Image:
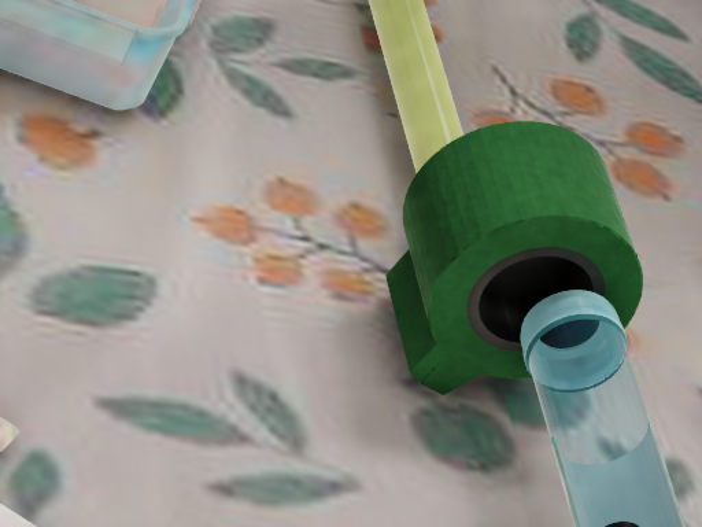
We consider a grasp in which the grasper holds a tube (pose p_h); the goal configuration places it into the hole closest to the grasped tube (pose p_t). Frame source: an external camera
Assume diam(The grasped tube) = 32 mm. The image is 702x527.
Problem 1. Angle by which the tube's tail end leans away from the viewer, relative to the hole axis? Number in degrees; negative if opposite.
-1
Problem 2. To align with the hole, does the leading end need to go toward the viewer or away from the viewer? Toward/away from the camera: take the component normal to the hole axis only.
Toward
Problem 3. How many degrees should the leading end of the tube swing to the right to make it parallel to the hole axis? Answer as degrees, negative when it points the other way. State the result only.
0
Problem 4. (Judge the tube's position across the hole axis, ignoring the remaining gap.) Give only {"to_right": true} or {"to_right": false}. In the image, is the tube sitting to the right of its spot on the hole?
{"to_right": true}
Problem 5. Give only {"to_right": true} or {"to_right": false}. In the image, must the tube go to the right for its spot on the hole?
{"to_right": false}
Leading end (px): [567, 324]
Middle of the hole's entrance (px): [536, 300]
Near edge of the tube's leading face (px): [557, 290]
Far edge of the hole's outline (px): [548, 339]
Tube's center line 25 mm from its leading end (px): [584, 379]
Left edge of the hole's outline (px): [480, 317]
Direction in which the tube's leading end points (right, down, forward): [-0.15, -0.65, 0.75]
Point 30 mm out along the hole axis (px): [556, 367]
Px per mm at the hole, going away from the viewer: 2.3
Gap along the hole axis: 4 mm
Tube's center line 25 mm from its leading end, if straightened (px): [585, 380]
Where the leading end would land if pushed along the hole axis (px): [564, 315]
